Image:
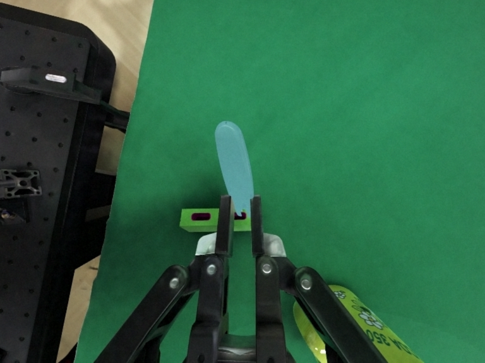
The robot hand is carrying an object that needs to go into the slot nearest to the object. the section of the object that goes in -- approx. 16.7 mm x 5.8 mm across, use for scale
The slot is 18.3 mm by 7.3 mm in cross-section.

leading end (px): [245, 214]
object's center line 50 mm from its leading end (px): [241, 195]
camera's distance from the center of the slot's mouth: 16.4 cm
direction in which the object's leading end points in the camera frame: [0.07, 0.44, 0.89]
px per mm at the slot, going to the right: 1.0
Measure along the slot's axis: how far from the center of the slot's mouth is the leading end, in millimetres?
Hard to tell when looking along the axis: about 0 to 14 mm. A look from the side would help.
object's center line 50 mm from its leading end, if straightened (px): [248, 194]
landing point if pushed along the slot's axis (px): [244, 216]
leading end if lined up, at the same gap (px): [236, 213]
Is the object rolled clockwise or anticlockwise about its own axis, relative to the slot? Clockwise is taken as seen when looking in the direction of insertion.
clockwise
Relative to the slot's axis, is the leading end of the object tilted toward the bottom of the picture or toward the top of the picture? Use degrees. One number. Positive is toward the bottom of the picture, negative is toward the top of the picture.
-1
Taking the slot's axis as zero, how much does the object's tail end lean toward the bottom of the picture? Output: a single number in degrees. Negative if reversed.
1
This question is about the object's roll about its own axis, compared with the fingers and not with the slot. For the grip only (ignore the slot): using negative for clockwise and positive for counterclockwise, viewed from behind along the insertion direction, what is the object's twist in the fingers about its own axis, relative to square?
-10°
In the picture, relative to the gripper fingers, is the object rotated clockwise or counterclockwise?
It's rotated clockwise.
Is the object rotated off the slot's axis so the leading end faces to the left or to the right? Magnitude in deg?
right, 5°
